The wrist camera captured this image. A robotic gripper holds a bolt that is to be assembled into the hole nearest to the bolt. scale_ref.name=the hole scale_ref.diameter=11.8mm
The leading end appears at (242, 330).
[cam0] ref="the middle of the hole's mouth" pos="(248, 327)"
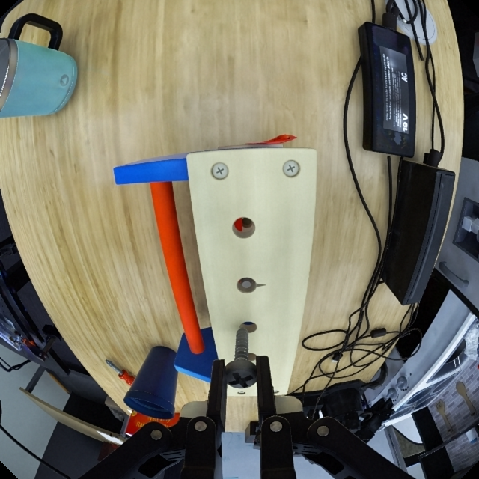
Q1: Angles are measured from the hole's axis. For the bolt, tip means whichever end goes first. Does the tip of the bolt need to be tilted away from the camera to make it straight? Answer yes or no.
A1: no
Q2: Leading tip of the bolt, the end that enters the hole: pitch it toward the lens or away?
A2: Toward the lens
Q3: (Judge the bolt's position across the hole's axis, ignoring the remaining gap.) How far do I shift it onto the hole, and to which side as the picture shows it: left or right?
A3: 4.5 mm to the right
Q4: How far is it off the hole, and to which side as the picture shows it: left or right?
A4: 4.5 mm to the left
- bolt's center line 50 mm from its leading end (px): (240, 380)
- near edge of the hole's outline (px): (248, 321)
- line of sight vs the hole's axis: 48 degrees
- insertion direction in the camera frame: [0.03, -0.43, 0.90]
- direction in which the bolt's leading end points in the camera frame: [0.03, -0.24, 0.97]
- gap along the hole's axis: 2.7 mm
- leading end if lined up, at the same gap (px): (248, 330)
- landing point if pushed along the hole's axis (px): (242, 327)
